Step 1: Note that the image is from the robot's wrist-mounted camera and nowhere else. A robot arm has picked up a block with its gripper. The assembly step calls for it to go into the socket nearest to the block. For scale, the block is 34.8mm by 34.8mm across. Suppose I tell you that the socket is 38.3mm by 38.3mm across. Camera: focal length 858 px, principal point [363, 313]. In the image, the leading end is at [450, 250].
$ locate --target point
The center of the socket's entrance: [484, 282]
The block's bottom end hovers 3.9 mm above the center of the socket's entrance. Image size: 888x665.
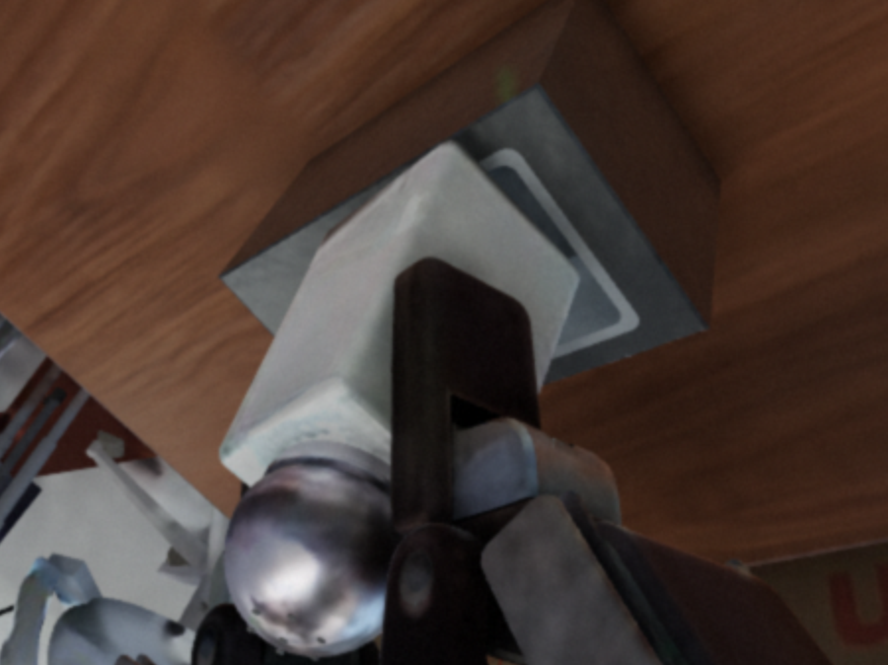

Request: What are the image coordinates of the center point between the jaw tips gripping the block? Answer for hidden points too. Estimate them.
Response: [380, 338]
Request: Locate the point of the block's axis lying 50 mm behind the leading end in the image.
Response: [363, 454]
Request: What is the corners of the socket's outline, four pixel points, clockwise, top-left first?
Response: [351, 247], [508, 160], [626, 320], [464, 380]
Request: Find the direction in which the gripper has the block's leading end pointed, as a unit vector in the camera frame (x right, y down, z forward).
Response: [0.32, -0.63, 0.71]
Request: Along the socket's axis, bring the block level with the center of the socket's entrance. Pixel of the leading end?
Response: [456, 238]
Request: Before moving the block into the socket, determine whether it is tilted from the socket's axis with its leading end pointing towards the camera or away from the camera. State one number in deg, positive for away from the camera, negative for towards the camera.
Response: -1
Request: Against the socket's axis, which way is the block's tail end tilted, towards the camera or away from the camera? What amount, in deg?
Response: Away, 1°
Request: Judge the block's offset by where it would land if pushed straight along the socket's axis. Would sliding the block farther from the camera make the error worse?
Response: No
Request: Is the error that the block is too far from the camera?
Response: No
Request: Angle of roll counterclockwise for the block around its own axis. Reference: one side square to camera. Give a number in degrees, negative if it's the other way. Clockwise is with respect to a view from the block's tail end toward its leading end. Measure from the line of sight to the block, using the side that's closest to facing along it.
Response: -28
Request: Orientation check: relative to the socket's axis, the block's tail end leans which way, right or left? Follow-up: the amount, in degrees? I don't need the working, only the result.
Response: Right, 1°
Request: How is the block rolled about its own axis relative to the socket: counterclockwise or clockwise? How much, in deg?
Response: Counterclockwise, 6°
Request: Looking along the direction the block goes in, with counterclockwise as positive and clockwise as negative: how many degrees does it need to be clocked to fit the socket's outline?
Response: -6°
